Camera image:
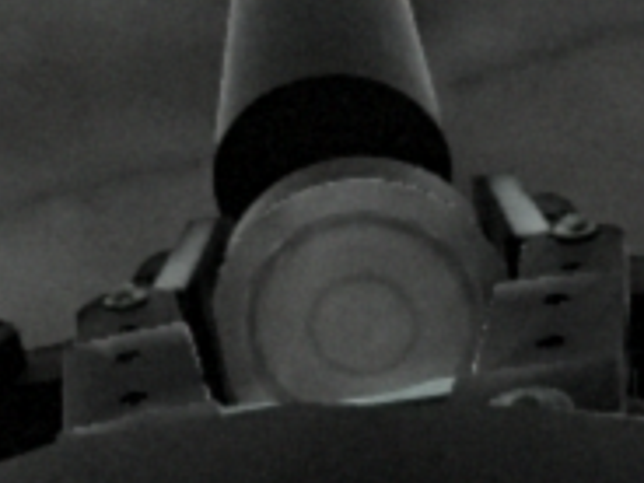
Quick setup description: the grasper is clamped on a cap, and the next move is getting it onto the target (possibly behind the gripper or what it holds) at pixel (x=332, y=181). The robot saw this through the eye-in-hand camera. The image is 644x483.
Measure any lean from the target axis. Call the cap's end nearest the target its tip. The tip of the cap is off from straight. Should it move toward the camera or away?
toward
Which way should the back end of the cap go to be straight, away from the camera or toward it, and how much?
Away from the camera, 19 degrees.
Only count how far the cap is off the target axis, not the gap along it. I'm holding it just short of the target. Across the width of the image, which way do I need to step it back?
To the left.
